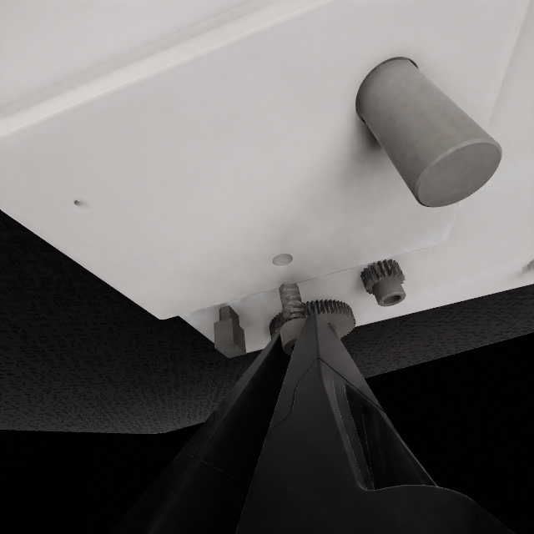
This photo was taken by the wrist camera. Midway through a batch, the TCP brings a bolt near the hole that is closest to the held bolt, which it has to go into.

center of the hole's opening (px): x=282, y=260
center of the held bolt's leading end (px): x=288, y=288
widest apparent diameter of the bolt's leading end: 20 px
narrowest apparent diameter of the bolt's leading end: 13 px
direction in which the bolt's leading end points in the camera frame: [-0.10, -0.67, 0.73]
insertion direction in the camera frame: [-0.14, -0.80, 0.58]
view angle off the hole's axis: 54°
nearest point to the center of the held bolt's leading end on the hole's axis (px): x=288, y=288
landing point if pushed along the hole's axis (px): x=282, y=260

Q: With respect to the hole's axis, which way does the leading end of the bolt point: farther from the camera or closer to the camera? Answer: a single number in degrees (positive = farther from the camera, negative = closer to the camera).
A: 11

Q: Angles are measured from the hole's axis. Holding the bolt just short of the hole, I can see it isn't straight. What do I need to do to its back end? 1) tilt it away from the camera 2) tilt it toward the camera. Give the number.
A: 1
